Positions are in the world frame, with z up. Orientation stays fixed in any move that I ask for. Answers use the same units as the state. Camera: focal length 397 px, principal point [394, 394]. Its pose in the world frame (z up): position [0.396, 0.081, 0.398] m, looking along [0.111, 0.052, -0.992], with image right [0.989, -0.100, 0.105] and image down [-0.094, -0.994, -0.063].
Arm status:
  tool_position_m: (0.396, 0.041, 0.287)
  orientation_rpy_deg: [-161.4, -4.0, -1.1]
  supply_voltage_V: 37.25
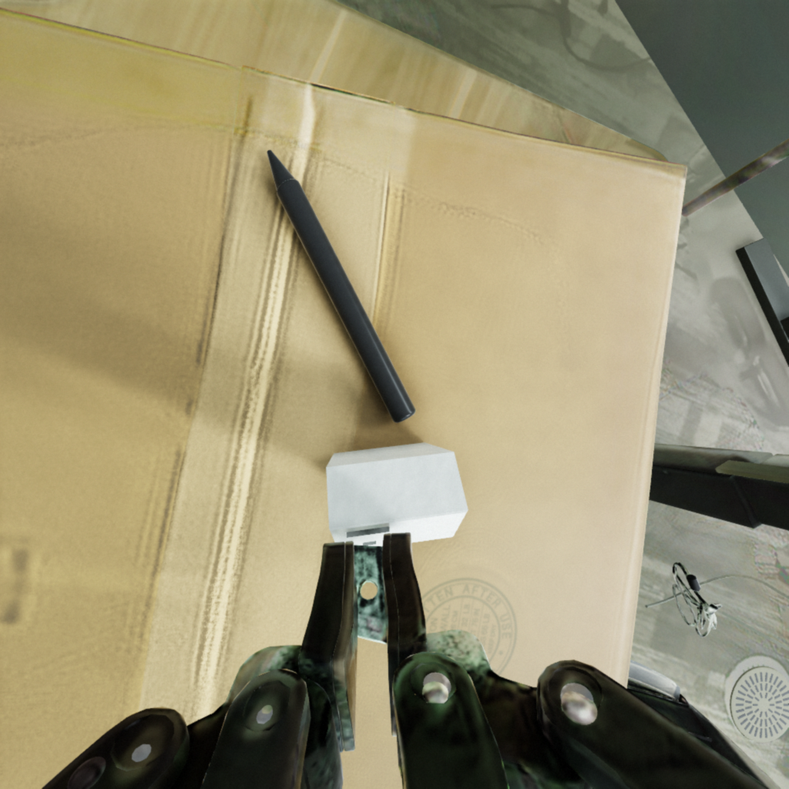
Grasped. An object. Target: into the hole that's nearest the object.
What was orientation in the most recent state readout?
[-161.4, -4.0, -1.1]
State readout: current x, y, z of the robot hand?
(0.396, 0.041, 0.287)
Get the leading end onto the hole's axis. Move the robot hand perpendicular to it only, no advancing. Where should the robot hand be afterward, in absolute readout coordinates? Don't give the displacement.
(0.396, 0.042, 0.289)
